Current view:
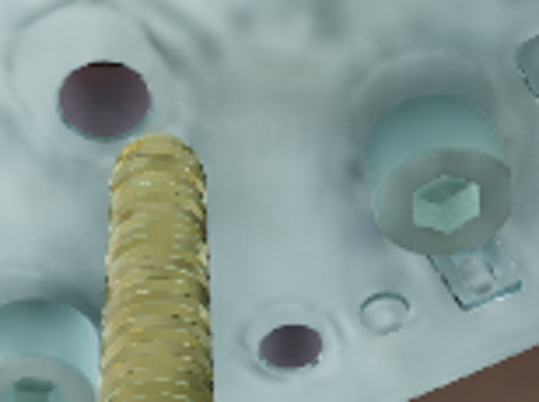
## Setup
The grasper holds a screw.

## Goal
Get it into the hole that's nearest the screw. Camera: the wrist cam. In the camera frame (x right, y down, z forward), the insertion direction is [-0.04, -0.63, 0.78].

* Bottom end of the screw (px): (160, 160)
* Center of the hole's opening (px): (104, 101)
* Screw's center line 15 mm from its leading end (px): (159, 278)
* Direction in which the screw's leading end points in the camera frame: [-0.03, -0.63, 0.78]
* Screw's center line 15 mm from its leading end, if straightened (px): (162, 278)
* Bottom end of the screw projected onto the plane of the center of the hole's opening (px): (159, 97)
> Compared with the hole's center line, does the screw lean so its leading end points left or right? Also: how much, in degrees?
1 degree right
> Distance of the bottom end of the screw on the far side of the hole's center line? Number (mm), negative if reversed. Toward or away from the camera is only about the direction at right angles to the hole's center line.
-1
